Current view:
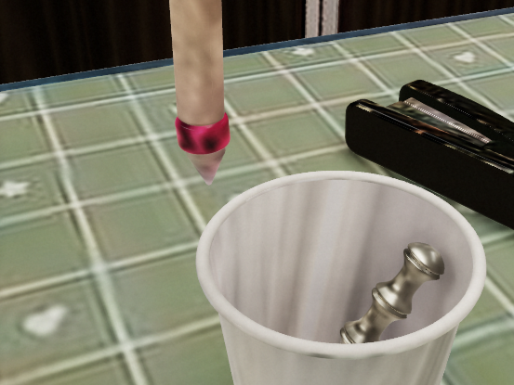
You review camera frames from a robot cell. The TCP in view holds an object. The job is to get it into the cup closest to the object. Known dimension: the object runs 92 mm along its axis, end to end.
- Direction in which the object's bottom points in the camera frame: [-0.06, 0.83, 0.56]
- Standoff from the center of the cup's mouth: 17.2 mm
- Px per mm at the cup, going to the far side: 2.4
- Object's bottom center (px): (208, 184)
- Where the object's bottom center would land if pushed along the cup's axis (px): (213, 240)
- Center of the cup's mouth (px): (342, 245)
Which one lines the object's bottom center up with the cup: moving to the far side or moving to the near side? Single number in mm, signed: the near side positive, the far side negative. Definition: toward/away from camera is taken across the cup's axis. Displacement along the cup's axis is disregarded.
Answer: 3.4
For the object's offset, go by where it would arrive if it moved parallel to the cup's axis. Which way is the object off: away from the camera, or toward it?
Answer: away
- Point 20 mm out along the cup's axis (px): (345, 180)
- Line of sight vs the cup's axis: 51.8°
